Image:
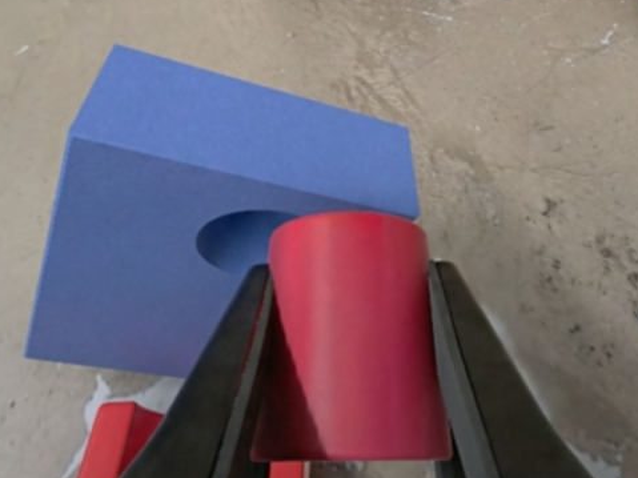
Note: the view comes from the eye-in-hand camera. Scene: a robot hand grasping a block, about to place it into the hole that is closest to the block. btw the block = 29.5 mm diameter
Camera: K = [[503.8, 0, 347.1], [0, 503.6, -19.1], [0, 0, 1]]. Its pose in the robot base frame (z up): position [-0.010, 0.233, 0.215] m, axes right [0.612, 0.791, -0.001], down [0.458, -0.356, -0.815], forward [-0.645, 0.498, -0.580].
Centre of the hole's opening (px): (264, 247)
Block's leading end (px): (349, 238)
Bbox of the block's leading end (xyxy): [270, 209, 427, 260]
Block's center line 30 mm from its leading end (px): (351, 457)
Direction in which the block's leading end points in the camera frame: [-0.01, -0.72, 0.69]
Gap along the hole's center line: 11 mm
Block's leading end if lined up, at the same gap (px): (258, 300)
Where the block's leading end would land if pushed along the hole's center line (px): (348, 183)
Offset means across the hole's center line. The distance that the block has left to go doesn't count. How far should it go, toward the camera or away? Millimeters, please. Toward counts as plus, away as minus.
-27 mm
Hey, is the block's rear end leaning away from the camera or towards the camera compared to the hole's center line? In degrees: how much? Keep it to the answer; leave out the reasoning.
Away, 11 degrees
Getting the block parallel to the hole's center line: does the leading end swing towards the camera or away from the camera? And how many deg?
Away, 11 degrees
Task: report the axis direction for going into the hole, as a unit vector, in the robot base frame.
[-0.80, 0.60, 0.00]
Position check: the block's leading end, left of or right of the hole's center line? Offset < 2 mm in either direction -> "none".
Right
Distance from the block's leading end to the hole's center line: 32 mm
